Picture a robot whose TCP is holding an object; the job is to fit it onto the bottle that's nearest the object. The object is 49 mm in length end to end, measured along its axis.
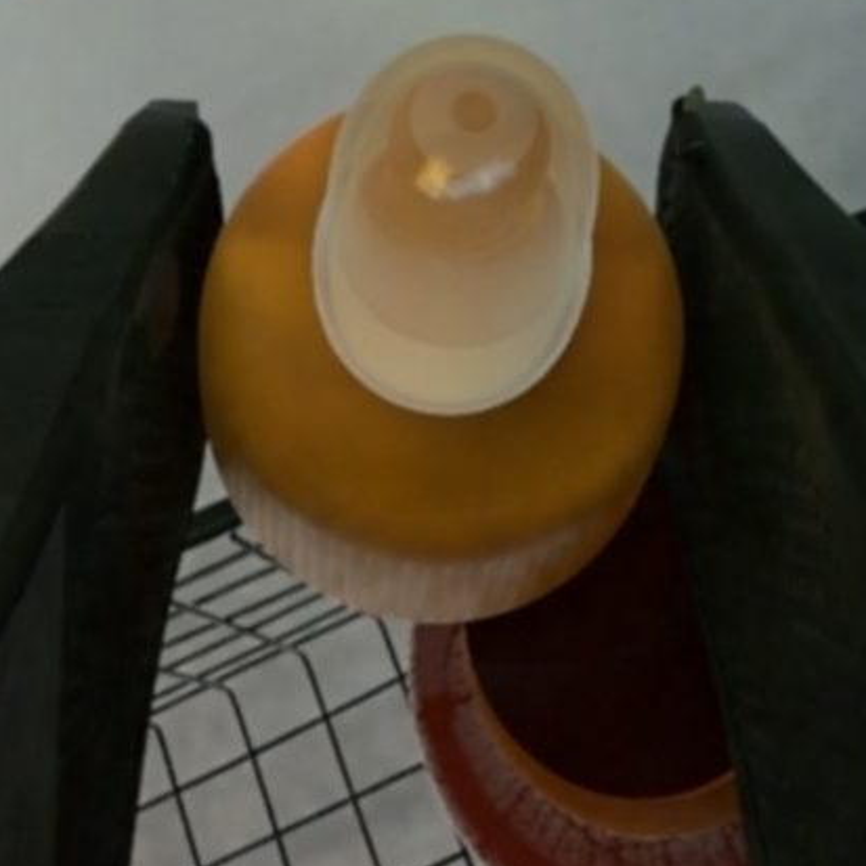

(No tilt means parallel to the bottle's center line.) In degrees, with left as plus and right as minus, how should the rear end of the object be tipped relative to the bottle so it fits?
+12°
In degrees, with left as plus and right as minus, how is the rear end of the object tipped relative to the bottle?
-12°
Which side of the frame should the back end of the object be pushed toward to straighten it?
Left
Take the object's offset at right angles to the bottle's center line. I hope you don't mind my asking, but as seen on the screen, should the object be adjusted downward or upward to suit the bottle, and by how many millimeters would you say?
Downward, 14.0 mm
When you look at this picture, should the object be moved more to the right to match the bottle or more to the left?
right
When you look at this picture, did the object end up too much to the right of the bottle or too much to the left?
left
